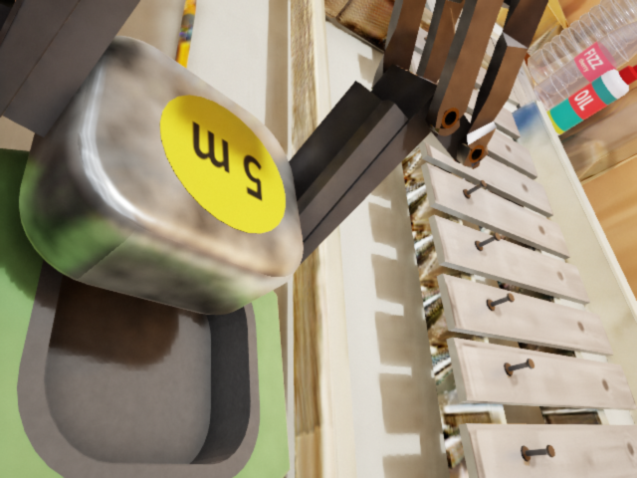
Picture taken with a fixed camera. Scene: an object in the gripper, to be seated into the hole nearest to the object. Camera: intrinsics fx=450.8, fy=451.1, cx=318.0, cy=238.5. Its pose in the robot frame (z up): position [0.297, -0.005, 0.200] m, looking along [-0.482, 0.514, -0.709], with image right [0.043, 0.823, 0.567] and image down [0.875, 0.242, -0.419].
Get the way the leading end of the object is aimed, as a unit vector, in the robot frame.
[0.12, -0.26, -0.96]

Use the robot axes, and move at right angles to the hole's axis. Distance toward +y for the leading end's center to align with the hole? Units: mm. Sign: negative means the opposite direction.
17.6

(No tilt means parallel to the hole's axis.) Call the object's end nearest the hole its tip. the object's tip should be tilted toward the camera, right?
yes

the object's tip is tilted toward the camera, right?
no

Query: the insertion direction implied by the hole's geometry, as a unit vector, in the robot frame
[0.08, -0.42, -0.90]

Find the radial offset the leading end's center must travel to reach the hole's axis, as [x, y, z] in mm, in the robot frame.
[28.9, 17.6, -5.6]

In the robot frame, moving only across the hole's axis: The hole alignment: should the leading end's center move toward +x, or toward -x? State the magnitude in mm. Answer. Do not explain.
+x, 28.9 mm

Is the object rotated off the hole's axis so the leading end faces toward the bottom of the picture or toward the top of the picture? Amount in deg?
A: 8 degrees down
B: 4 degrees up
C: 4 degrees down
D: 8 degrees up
A

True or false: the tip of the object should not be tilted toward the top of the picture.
False

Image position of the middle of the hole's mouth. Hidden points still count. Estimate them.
x=172, y=340

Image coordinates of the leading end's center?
x=151, y=210

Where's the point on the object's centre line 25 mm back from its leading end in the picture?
x=210, y=160

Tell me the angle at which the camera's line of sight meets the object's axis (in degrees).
46 degrees

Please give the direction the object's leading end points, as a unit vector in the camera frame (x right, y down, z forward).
[-0.75, 0.44, 0.49]

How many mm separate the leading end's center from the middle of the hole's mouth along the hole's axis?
9.0 mm

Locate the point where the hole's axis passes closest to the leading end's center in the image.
x=197, y=331

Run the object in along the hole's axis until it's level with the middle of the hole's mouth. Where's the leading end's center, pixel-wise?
x=127, y=222
